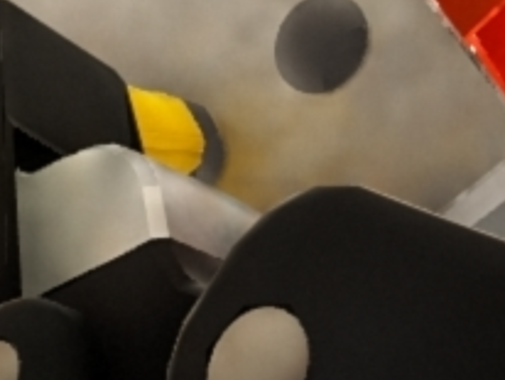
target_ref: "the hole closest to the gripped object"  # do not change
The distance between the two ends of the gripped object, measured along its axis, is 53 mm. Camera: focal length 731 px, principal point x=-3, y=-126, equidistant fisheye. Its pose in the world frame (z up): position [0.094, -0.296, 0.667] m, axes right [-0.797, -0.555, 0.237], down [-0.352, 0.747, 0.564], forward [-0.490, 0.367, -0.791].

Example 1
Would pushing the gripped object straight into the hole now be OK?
Not yet. Tilt the gripped object's tail end 5 degrees toward the top of the picture and 7 degrees away from the viewer, pivoting on its leading end. Move the gripped object 1.3 mm toward the bottom of the picture and 1.7 mm toward the viewer. Then guide it straight in.
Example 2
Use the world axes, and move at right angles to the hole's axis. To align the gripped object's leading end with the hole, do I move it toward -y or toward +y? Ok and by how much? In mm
0.1 mm -y
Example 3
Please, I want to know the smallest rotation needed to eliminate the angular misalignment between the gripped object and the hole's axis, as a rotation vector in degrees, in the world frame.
[1, 9, 0]
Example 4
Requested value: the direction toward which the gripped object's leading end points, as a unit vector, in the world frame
[-0.98, 0.11, -0.15]
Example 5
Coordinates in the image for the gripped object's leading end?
x=168, y=142
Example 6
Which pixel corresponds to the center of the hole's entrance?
x=178, y=154
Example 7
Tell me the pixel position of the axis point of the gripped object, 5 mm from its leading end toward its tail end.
x=151, y=140
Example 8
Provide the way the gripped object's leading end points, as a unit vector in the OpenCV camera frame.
[0.69, 0.34, 0.64]
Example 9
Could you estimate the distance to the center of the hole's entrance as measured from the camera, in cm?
11.3 cm
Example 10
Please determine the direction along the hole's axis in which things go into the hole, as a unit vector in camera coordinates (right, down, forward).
[0.73, 0.43, 0.53]
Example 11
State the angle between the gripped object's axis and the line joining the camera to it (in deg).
31
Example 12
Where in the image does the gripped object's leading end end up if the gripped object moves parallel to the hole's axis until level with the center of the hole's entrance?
x=172, y=143
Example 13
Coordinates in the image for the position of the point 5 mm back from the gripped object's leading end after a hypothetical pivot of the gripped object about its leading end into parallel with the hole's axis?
x=149, y=136
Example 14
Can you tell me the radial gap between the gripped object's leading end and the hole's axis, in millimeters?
2.1
